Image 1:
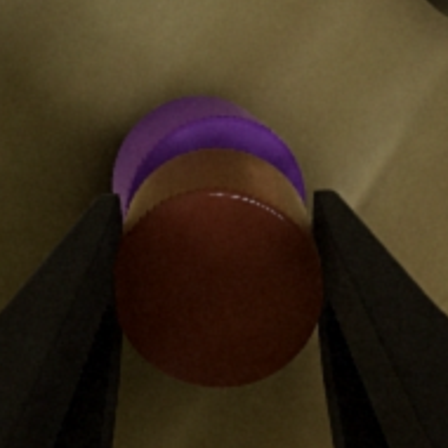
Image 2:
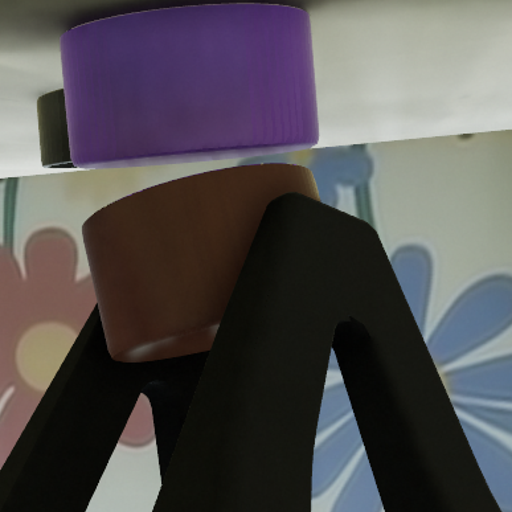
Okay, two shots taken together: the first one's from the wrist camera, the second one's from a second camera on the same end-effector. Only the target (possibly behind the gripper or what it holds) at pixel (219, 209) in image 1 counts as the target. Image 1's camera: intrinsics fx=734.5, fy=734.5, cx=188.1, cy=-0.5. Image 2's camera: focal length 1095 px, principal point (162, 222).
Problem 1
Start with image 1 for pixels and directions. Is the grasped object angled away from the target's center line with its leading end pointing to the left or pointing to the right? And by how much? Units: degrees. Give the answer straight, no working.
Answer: right, 15.4 deg
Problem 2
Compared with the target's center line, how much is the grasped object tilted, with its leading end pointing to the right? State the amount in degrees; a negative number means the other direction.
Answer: 15.4
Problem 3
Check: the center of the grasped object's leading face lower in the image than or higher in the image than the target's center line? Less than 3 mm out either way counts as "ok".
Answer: ok
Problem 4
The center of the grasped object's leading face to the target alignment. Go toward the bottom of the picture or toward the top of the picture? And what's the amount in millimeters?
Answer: up, 2.3 mm
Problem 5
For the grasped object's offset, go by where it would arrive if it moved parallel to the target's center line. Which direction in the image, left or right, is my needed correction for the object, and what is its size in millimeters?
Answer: Right, 1.9 mm
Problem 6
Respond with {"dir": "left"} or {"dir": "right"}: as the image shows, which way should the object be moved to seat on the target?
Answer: {"dir": "right"}
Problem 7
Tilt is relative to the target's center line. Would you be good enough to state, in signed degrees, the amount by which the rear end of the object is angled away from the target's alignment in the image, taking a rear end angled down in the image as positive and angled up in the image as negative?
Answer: +2.9°
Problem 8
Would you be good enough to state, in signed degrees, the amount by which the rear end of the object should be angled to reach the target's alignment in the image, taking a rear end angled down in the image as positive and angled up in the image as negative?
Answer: -2.9°
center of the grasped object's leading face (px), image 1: (217, 236)
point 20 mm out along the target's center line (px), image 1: (257, 259)
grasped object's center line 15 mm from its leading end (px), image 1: (217, 285)
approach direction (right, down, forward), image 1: [-0.23, -0.08, 0.97]
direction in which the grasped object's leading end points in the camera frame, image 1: [0.04, -0.13, 0.99]
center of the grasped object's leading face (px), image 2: (197, 203)
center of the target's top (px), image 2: (195, 158)
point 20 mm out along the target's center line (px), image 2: (209, 315)
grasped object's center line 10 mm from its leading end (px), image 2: (216, 280)
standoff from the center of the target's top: 5.7 mm
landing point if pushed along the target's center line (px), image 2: (193, 157)
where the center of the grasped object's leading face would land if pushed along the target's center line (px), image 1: (208, 223)
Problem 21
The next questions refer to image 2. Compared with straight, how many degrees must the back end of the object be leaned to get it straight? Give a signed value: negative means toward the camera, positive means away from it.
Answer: +13.2°
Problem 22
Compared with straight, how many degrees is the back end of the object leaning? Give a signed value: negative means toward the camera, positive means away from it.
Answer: -13.2°
